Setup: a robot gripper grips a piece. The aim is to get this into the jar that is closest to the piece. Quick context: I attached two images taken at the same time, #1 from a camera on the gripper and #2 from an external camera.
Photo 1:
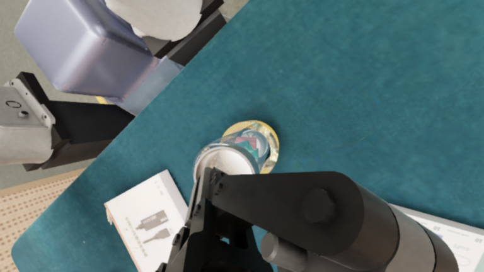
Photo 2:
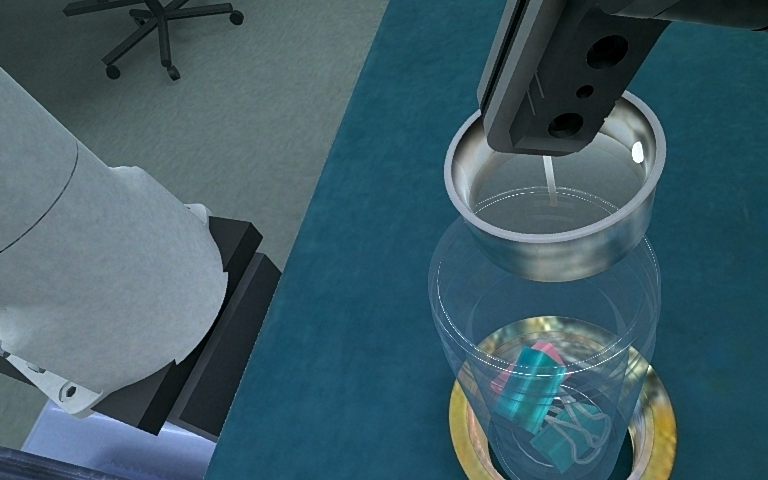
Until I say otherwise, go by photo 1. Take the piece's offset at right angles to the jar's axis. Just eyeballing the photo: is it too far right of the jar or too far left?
It's too far right.
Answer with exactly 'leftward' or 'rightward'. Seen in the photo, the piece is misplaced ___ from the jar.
rightward
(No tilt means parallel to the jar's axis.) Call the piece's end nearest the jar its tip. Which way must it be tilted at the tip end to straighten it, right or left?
left
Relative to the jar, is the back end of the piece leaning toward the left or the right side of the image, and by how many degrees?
Toward the left side, 3 degrees
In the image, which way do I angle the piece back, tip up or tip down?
Tip up
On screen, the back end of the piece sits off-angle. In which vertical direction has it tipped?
Up
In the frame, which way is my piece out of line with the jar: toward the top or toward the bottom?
top
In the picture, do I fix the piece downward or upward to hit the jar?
Fix it downward in the picture.
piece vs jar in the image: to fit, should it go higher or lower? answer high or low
low
